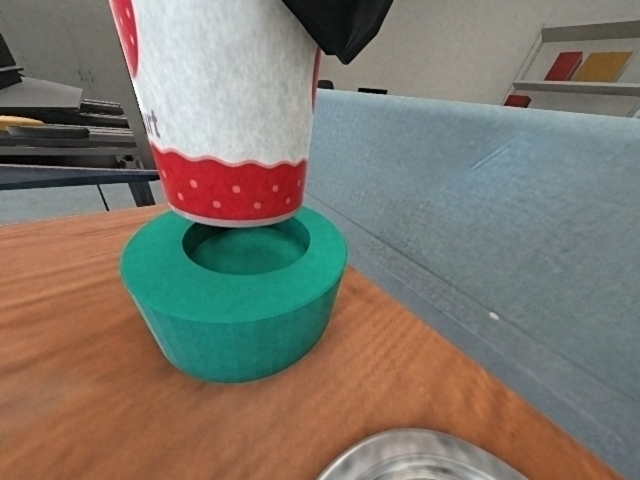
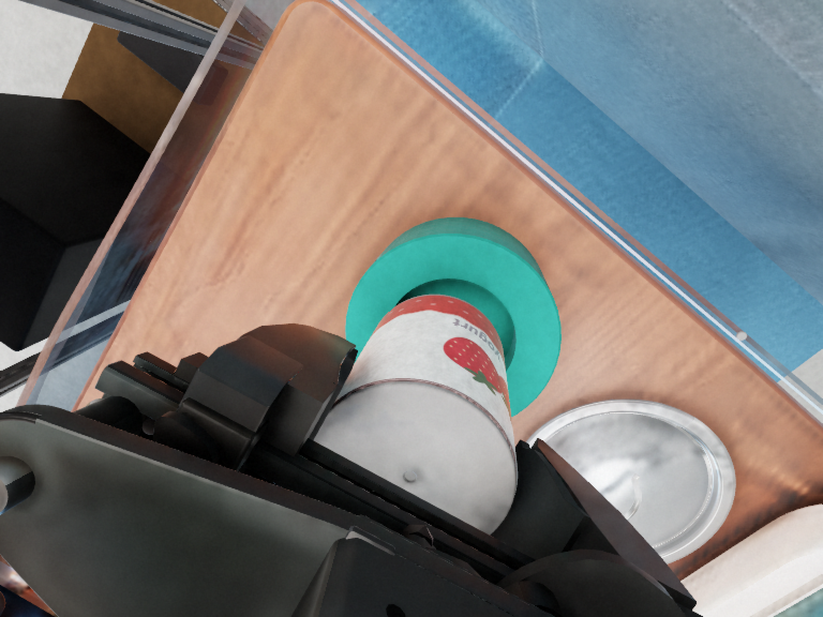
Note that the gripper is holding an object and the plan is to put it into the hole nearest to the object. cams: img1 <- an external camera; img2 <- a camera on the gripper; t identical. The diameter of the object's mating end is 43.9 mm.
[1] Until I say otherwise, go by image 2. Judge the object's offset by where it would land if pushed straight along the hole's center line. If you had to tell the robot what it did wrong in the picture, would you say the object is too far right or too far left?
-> I'd say it's too far left.

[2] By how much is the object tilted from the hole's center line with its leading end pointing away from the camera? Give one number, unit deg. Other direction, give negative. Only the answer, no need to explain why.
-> 1

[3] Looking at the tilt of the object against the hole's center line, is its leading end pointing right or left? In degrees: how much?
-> 0 degrees

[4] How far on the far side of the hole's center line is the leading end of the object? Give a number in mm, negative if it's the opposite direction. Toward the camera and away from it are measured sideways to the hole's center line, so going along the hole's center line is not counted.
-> 0.0
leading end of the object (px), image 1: (242,198)
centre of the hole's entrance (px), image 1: (252,233)
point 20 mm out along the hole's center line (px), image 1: (250,184)
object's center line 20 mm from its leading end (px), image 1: (238,136)
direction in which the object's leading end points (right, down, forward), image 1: [-0.15, 0.83, 0.53]
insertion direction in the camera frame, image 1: [-0.15, 0.82, 0.55]
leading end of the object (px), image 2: (436,356)
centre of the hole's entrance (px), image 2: (449,340)
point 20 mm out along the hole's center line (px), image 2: (445,366)
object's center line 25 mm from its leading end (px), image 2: (428,393)
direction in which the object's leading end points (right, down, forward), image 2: [0.14, -0.33, 0.93]
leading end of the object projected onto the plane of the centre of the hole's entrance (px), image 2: (439,339)
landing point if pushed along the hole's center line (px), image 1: (244,230)
